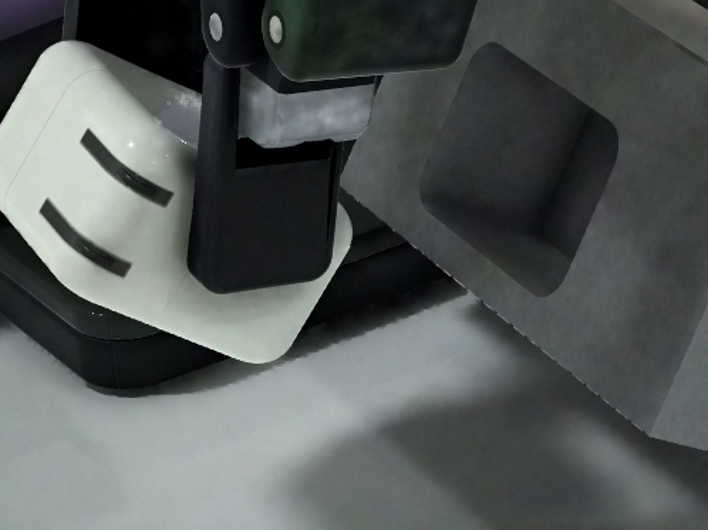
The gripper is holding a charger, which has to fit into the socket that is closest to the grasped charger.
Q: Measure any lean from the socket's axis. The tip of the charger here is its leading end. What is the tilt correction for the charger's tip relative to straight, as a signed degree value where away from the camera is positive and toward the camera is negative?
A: -2°
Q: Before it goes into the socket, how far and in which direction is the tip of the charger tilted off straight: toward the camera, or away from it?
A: 2° away from the camera
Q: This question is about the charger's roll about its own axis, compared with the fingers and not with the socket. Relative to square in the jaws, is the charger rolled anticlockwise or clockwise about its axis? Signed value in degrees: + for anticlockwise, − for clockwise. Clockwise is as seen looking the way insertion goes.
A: -3
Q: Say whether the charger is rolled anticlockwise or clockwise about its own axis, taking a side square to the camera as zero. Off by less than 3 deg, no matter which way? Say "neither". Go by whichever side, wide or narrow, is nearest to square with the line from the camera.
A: Clockwise
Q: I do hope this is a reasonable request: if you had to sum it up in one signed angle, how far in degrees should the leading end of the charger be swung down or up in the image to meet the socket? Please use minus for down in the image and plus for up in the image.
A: +7°
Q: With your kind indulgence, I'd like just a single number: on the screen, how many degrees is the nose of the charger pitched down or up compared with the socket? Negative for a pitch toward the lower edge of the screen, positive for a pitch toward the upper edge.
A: -7°
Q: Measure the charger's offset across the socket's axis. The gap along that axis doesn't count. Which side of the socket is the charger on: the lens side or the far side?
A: the far side
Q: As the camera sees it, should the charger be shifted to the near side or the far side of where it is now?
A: the near side
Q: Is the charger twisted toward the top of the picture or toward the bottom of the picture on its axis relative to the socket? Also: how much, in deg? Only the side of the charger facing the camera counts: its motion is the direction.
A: 4 deg down
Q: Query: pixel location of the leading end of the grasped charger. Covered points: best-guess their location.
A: (274, 246)
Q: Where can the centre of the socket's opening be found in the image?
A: (515, 166)
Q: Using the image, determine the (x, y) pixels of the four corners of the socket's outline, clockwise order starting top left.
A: (482, 32), (628, 133), (551, 309), (410, 198)
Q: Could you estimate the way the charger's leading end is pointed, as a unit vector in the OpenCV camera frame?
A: [0.74, 0.34, 0.58]
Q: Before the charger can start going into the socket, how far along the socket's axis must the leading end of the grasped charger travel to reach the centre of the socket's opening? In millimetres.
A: 35.5 mm
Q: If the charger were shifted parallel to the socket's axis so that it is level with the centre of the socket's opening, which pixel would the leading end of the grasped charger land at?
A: (449, 292)
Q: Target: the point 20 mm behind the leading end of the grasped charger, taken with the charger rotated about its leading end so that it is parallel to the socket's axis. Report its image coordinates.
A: (171, 219)
